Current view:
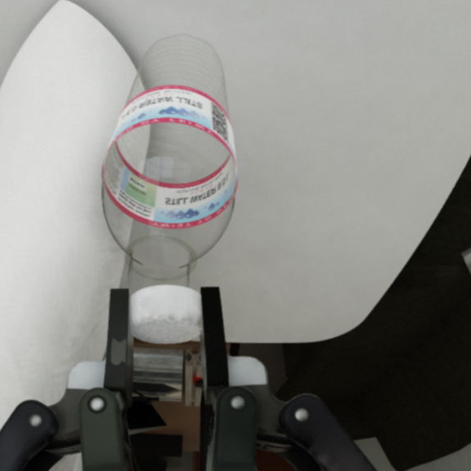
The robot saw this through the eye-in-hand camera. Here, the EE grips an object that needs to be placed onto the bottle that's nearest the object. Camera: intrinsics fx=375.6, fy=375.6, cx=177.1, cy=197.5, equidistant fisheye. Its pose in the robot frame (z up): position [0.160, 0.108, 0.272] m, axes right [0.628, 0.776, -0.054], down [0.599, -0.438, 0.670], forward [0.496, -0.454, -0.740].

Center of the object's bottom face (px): (166, 302)
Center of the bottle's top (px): (158, 282)
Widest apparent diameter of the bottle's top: 62 px
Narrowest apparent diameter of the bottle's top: 35 px
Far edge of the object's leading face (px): (164, 318)
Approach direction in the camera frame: [0.05, -0.67, 0.74]
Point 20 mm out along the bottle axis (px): (152, 330)
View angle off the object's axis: 63°
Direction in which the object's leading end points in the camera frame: [-0.03, -0.74, 0.68]
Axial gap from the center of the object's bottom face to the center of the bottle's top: 4.4 mm
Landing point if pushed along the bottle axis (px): (167, 293)
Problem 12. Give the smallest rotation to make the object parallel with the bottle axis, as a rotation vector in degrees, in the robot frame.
[0, -7, 0]
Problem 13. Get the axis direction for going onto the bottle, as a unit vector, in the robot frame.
[0.00, 0.00, -1.00]
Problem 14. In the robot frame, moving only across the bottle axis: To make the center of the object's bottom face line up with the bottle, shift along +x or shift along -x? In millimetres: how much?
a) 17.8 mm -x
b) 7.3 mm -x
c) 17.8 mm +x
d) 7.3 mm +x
b
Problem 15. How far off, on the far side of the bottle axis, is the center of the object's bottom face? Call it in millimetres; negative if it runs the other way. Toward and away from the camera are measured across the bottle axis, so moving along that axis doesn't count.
6.6
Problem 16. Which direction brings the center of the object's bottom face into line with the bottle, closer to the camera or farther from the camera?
Closer
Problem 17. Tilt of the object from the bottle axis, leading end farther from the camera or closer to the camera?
Closer
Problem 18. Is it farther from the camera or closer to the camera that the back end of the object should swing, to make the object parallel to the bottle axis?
Closer
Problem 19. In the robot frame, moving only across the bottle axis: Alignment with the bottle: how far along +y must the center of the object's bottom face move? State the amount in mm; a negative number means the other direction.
1.9
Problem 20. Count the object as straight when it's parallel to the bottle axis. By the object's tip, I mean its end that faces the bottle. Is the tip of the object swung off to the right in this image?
No.
